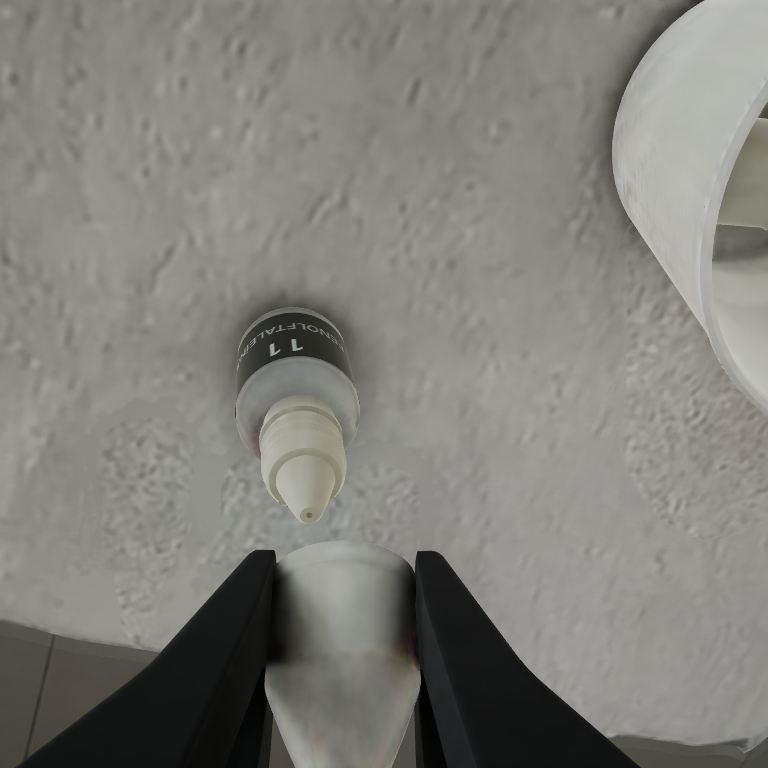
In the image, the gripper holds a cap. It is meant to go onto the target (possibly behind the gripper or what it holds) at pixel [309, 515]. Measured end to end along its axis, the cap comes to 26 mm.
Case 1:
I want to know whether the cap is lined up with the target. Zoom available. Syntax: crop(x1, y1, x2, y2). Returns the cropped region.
crop(140, 378, 530, 768)
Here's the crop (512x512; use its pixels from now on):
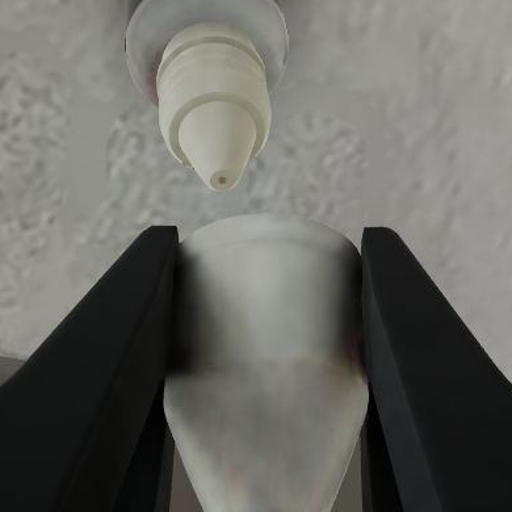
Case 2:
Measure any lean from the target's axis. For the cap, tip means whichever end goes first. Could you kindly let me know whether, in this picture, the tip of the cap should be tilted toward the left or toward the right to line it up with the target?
The tip should be tilted toward the left.
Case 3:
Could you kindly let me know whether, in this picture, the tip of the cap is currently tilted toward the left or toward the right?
The tip is tilted toward the right.
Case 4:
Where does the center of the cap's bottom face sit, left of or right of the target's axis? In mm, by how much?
Right, 3.8 mm
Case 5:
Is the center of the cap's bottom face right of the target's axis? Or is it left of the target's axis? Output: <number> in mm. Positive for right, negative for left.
3.8
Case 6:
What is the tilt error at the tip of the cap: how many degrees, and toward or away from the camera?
18° toward the camera
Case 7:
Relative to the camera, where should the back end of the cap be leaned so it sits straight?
Toward the camera
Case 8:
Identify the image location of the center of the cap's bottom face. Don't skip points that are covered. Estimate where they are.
(265, 268)
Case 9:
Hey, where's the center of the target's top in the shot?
(222, 180)
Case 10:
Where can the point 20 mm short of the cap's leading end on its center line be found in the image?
(267, 467)
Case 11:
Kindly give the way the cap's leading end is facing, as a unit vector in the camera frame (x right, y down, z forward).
[-0.05, -0.71, 0.71]
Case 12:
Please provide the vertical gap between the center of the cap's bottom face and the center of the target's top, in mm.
15.3 mm
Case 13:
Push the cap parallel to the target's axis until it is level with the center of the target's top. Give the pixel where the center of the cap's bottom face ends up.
(256, 178)
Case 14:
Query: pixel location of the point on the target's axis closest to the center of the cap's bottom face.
(226, 270)
